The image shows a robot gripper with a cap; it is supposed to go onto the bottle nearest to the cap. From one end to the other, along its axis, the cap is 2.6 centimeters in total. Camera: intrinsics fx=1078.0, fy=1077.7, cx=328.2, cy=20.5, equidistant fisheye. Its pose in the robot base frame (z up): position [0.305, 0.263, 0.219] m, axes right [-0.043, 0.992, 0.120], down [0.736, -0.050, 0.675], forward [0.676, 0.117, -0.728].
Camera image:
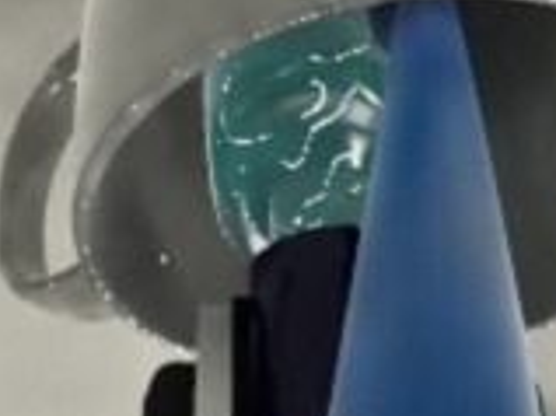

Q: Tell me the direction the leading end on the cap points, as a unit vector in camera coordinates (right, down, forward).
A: [-0.08, -0.73, 0.68]
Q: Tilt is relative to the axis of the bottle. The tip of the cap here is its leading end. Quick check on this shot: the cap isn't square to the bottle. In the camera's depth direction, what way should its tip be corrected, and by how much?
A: Away from the camera, 3.7°
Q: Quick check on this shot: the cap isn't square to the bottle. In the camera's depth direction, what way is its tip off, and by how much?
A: Toward the camera, 3.7°
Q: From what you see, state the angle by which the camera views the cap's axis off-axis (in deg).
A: 60.1
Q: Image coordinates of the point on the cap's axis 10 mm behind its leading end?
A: (340, 338)
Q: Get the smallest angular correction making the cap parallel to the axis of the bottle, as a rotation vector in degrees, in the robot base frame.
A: [-2, -4, 0]
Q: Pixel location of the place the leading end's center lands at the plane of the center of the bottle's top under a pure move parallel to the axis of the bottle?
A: (322, 193)
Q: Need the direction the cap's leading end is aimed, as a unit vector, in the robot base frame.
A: [-0.07, 0.03, -1.00]
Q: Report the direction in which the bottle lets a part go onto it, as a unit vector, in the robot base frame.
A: [0.00, 0.00, -1.00]
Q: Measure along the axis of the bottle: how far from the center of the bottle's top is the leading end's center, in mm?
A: 12.6 mm
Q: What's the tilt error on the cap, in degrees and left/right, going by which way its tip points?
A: 2.4° right
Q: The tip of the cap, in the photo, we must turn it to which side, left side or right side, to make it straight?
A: left
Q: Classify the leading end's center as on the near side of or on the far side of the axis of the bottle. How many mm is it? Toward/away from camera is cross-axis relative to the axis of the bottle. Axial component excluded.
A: 1.9 mm to the near side
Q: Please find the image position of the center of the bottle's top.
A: (322, 202)
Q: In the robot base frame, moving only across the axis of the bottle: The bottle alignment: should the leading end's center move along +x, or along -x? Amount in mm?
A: 1.9 mm +x
